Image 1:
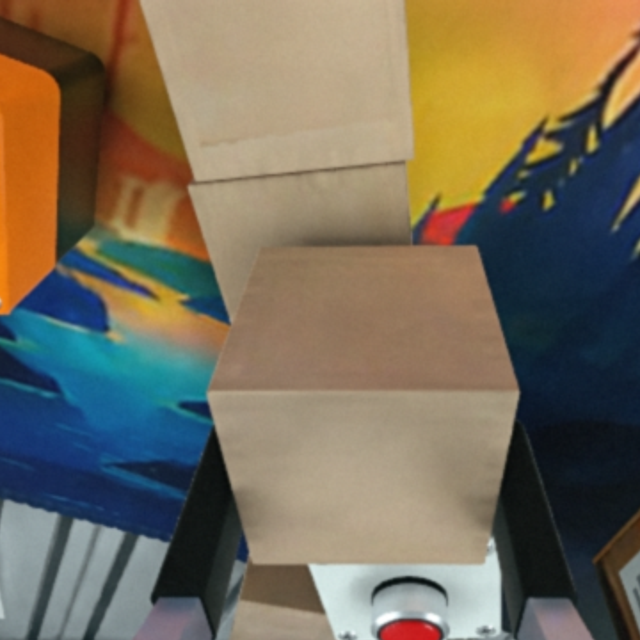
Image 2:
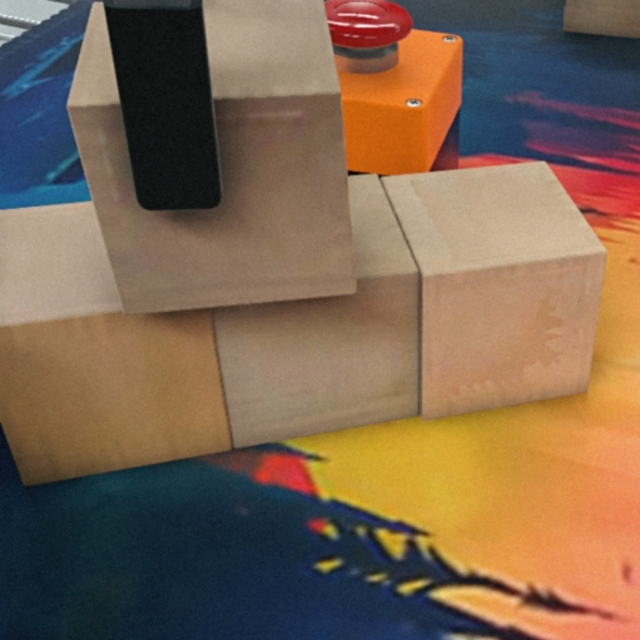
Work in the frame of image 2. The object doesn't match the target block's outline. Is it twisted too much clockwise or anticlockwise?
clockwise
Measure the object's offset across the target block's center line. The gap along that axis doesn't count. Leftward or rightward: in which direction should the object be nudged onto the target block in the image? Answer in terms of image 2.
Rightward
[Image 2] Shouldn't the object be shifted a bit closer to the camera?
No
